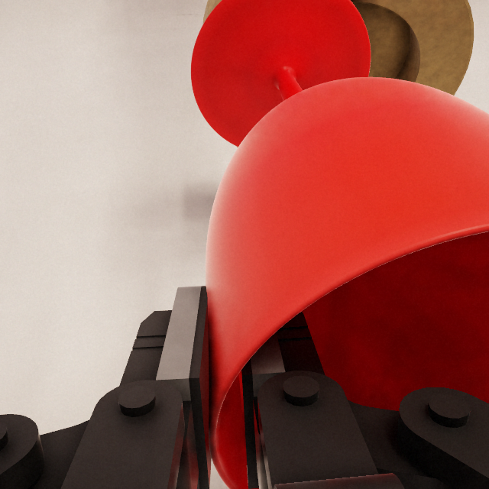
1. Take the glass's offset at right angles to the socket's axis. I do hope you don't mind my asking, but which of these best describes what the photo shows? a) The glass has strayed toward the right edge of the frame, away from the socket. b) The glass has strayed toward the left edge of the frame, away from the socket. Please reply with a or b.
b
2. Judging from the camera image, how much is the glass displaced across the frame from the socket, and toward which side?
23 mm toward the left
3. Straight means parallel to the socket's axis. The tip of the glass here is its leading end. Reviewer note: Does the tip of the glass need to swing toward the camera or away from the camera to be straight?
The tip needs to swing 15° toward the camera.
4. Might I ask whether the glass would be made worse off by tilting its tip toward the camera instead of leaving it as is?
No
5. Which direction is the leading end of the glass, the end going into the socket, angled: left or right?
left
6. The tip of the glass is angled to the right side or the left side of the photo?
It is angled to the left side.
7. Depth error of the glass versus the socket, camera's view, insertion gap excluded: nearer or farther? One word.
nearer
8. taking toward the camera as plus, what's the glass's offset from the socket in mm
+26 mm
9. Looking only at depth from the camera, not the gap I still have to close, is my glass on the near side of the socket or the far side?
It's on the near side.
